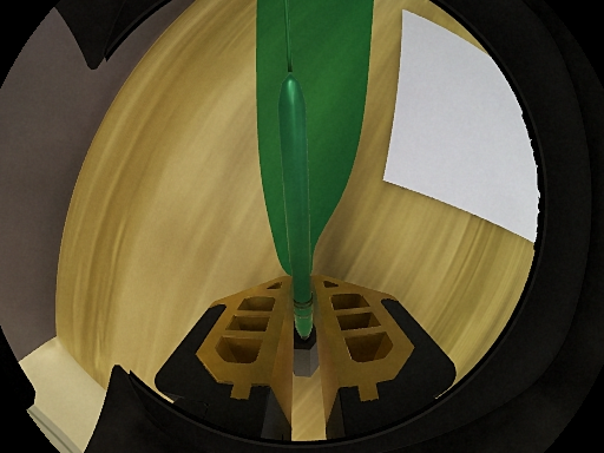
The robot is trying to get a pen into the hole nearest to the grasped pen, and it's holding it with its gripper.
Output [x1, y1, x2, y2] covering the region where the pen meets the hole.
[240, 280, 360, 400]
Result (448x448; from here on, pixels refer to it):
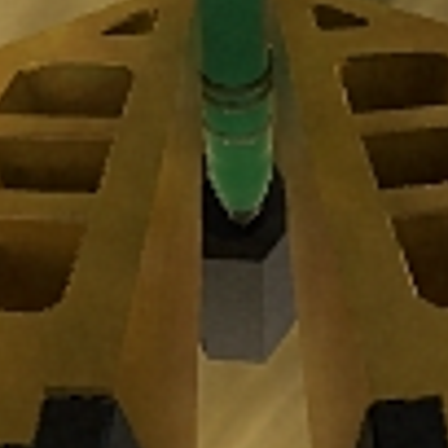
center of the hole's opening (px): (231, 206)
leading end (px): (243, 220)
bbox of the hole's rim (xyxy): [192, 174, 270, 240]
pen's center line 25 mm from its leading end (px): (238, 133)
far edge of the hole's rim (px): (229, 173)
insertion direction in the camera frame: [0.04, 0.83, 0.56]
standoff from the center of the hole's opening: 1.3 mm
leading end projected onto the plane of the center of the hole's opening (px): (243, 224)
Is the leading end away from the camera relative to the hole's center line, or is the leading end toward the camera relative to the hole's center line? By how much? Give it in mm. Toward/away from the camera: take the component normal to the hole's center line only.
toward, 3.4 mm
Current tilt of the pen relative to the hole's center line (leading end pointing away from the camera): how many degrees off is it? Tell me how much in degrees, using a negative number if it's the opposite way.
1
